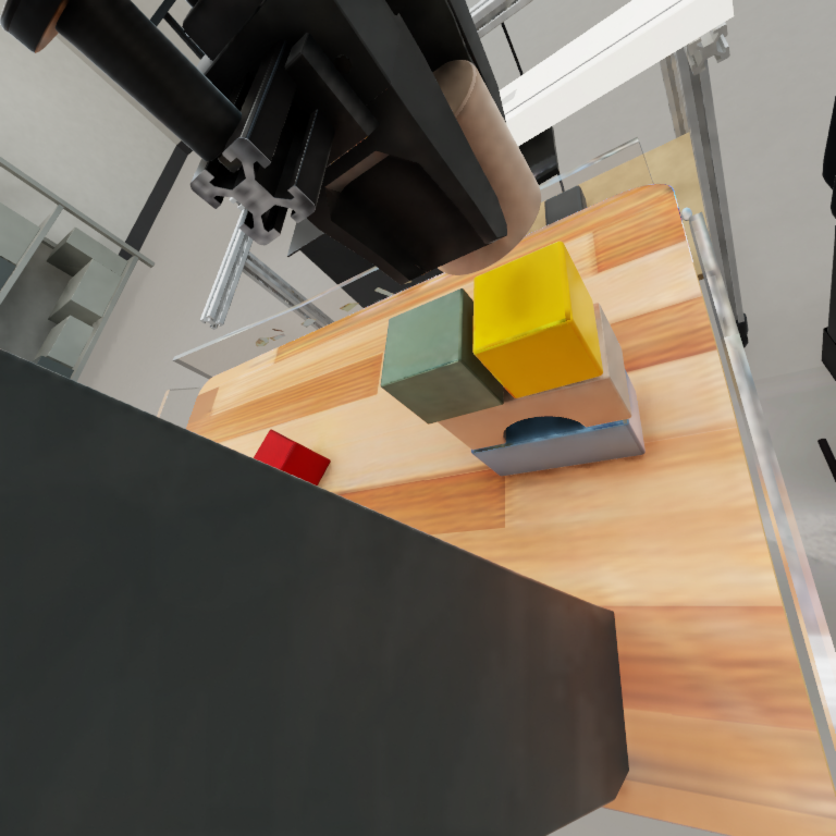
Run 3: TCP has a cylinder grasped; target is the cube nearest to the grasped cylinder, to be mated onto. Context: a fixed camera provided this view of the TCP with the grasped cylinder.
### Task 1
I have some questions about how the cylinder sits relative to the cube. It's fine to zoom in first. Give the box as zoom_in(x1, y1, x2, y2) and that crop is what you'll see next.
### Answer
zoom_in(340, 100, 660, 420)
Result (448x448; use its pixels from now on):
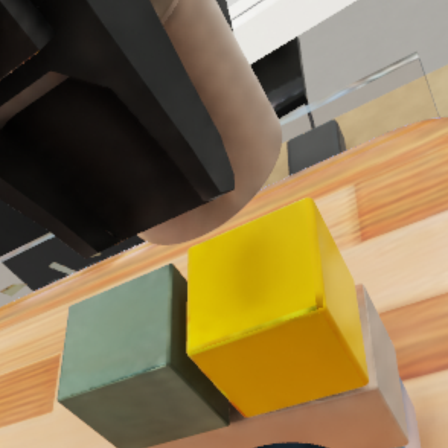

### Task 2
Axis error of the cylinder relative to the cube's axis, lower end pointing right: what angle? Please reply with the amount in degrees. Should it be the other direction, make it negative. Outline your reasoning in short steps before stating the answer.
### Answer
Lower end at (202, 176)
10 mm back along its center line: (172, 132)
If it were straight, that would be at (173, 132)
The difference has a component of 1.2 px left
At about 6.63 px/mm, that's 1.2 / 6.63 = 0.2 mm
Its back end leans asin(0.2 / 10) = 1° that way, so its lower end points right
=> 1

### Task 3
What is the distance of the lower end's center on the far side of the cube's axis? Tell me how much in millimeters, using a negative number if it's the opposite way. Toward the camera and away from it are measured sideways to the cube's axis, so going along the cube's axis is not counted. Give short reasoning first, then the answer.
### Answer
Lower end at (202, 176), cube at (247, 273)
Gap along the axis ≈ 25.0 mm
Pushed straight on, it lands at (262, 267)
Its miss has a component of 3.8 px closer to the camera
Scale that way ≈ 3.41 px/mm
Offset = 3.8 / 3.41 = 1.1 mm
=> -1.1

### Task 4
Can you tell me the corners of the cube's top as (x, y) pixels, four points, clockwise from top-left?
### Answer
(185, 246), (310, 191), (324, 306), (183, 355)

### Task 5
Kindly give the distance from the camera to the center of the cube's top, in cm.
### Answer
13.9 cm

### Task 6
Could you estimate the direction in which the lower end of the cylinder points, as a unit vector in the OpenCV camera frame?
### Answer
[0.58, 0.42, 0.70]

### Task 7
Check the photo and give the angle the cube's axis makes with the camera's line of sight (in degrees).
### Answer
48 deg

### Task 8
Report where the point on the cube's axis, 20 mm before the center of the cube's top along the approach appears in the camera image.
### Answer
(199, 205)
